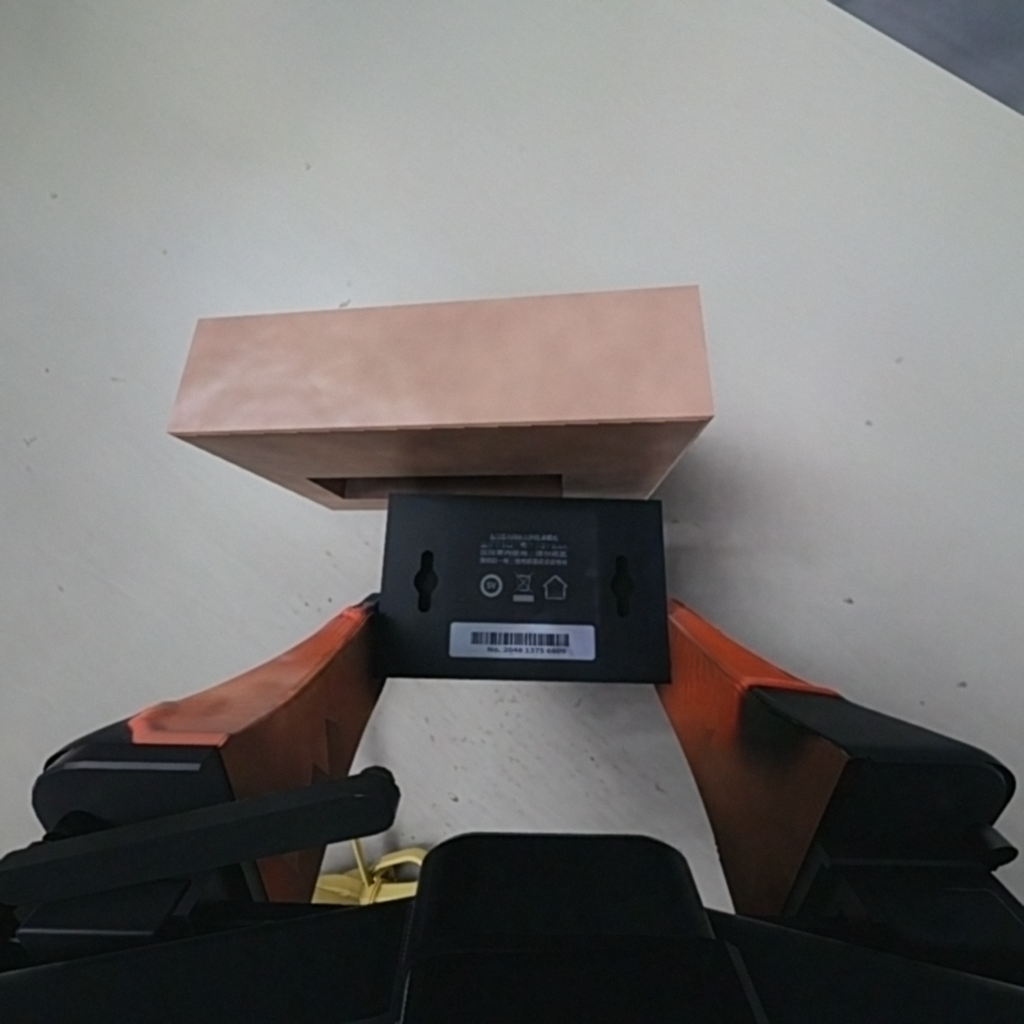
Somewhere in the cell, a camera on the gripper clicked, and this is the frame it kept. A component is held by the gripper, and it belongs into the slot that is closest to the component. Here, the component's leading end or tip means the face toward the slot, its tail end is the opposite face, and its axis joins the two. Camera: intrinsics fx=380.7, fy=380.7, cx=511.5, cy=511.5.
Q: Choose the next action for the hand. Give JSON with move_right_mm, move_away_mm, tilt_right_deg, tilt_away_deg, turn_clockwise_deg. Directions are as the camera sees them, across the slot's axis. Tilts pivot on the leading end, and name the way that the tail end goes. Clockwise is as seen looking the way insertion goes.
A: {"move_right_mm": -28.1, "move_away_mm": 5.1, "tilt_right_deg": 0, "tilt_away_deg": -4, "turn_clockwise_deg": -7}
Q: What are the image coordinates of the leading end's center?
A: x=523, y=504
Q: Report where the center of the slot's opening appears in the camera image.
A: x=440, y=488
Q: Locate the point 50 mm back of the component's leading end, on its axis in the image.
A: x=521, y=664
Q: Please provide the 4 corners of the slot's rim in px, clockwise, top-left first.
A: x=305, y=478, x=564, y=474, x=562, y=497, x=344, y=499
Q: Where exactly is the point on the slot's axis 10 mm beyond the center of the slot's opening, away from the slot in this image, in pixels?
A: x=438, y=516
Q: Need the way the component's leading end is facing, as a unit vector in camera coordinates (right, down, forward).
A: [0.02, -0.98, 0.19]
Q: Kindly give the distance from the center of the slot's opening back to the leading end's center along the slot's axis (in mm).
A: 5.8 mm
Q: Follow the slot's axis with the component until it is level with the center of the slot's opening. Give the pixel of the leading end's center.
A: x=524, y=487
